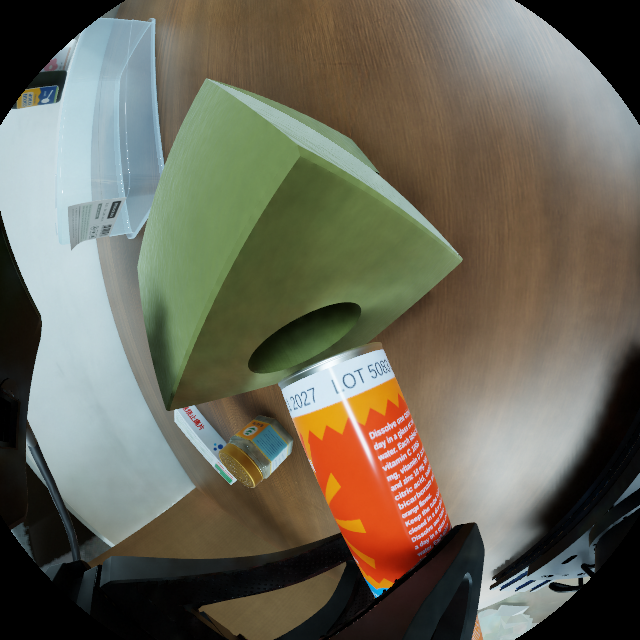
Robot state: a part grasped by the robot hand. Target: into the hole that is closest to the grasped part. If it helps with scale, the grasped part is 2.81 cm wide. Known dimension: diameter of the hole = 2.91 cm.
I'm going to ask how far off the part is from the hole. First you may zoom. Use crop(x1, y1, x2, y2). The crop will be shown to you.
crop(240, 250, 630, 640)
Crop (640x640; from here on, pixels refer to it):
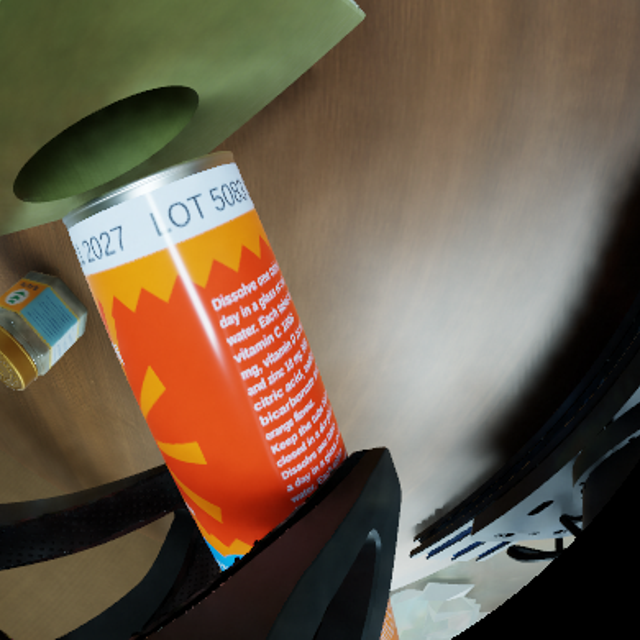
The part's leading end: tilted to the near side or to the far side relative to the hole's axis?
Near side
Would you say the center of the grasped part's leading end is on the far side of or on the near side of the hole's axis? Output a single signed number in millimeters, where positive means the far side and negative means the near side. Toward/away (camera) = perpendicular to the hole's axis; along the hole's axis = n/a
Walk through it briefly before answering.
Leading end at [148, 188], hole at [109, 151]
Gap along the axis ≈ 5.7 mm
Pushed straight in, it lands at [130, 157]
Its miss has a component of 15.7 px to the far side
Scale that way ≈ 1.95 px/mm
Offset = 15.7 / 1.95 = 8.1 mm
Answer: 8.1
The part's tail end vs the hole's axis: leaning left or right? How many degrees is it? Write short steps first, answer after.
Leading end at [148, 188]
50 mm back along its center line: [259, 458]
If it were straight, that would be at [303, 449]
The difference has a component of 43.1 px left
At about 6.32 px/mm, that's 43.1 / 6.32 = 6.8 mm
Its tail end leans asin(6.8 / 50) = 8° that way, so its leading end points right
Answer: 8° left
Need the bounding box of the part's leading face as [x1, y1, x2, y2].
[62, 149, 231, 220]
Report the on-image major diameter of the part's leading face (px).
183
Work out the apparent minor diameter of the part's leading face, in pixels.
22
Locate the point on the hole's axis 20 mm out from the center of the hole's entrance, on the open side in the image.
[181, 277]
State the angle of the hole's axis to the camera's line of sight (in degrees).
72
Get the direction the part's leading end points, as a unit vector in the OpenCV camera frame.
[-0.36, -0.89, 0.29]
